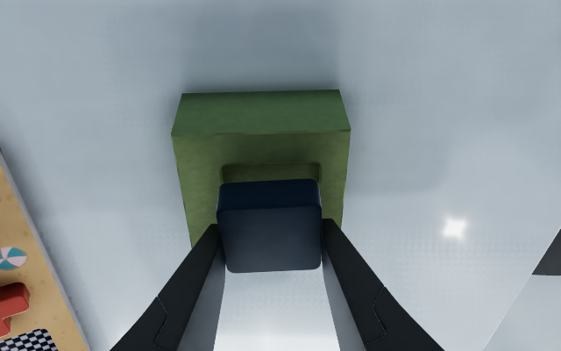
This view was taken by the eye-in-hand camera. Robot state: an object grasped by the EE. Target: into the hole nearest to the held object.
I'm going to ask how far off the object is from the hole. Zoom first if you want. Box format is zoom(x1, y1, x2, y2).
zoom(190, 120, 370, 300)
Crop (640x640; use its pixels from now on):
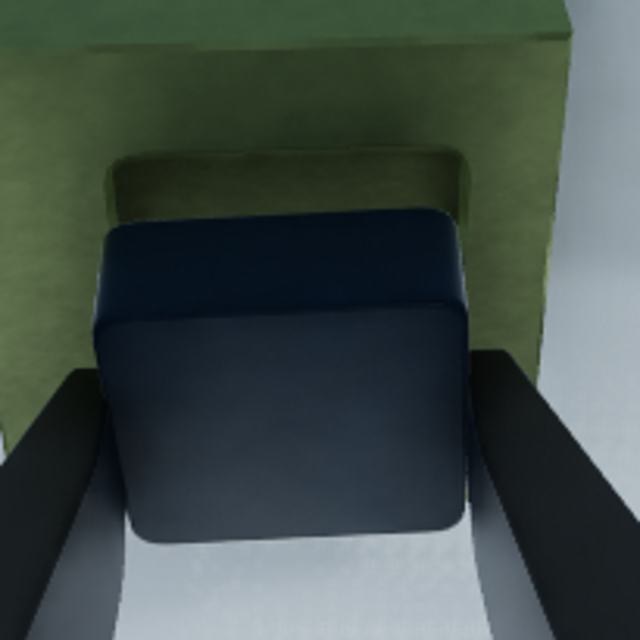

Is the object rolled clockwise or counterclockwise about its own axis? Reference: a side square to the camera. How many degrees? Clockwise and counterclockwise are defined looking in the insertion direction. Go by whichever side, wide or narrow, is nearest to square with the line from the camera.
counterclockwise, 3°

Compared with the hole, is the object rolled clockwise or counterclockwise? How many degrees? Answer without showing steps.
counterclockwise, 2°

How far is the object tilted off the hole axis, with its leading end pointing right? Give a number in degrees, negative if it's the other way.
1

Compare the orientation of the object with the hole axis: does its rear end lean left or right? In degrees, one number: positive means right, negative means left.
-1

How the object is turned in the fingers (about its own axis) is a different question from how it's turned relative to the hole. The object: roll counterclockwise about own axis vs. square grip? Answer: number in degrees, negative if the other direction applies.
0

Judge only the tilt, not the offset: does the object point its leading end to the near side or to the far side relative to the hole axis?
near side

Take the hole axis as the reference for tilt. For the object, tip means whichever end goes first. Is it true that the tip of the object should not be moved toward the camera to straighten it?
Yes
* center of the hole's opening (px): (290, 290)
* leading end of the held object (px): (288, 335)
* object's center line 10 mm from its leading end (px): (289, 416)
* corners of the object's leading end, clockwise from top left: (97, 219), (458, 201), (455, 437), (140, 452)
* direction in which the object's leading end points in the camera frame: [-0.02, -0.66, 0.75]

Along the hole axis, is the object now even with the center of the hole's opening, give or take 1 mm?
no
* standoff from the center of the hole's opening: 6.1 mm
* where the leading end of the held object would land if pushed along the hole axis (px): (287, 293)
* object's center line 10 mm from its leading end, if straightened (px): (290, 411)
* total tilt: 4°
